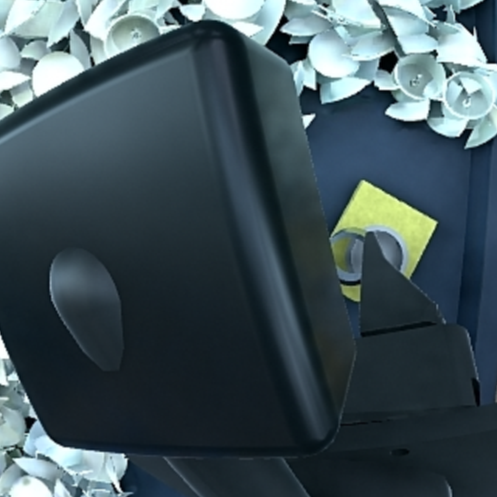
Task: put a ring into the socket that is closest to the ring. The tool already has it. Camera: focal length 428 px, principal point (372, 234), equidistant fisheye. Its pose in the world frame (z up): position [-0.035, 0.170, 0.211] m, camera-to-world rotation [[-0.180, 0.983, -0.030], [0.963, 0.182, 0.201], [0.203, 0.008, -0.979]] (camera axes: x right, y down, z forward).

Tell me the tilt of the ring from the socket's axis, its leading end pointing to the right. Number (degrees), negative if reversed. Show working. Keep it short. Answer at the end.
Leading end at (353, 253)
10 mm back along its center line: (349, 258)
If it were straight, that would be at (357, 254)
The difference has a component of 7.0 px to the left
At about 2.33 px/mm, that's 7.0 / 2.33 = 3.0 mm
Its rear end leans asin(3.0 / 10) = 17° that way, so its leading end points to the right
Final answer: 17

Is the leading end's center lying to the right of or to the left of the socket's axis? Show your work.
Leading end at (353, 253), socket at (377, 257)
Gap along the axis ≈ 8.5 mm
Pushed straight in, it lands at (350, 252)
Its miss has a component of 26.9 px to the left
Scale that way ≈ 2.1 px/mm
Offset = 26.9 / 2.1 = 12.8 mm
Final answer: left

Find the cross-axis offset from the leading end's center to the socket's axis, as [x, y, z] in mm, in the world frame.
[0.2, 13.0, 0.0]

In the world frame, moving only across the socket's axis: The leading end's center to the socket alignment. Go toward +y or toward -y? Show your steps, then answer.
Move to the right ≈ 12.8 mm, along [-0.18, 0.98, 0.00]
Move toward the bottom of the picture ≈ 2.6 mm, along [0.98, 0.18, 0.00]
y: 12.8 × 0.98 + 2.6 × 0.18 = 13.0 mm
Final answer: +y

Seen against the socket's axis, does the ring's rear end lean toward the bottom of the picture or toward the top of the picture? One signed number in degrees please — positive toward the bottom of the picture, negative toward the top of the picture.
11

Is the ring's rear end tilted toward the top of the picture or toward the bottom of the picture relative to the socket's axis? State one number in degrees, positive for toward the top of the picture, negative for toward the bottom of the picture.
-11

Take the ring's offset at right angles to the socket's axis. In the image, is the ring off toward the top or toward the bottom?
Top

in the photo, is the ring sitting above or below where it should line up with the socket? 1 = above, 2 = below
1

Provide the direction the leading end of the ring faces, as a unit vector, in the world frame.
[-0.25, 0.26, -0.93]

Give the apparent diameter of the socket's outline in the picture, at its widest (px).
54

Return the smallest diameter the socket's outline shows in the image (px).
52

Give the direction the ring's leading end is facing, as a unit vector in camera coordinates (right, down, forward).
[0.11, -0.20, 0.97]

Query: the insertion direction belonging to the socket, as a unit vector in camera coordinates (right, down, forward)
[-0.20, -0.01, 0.98]
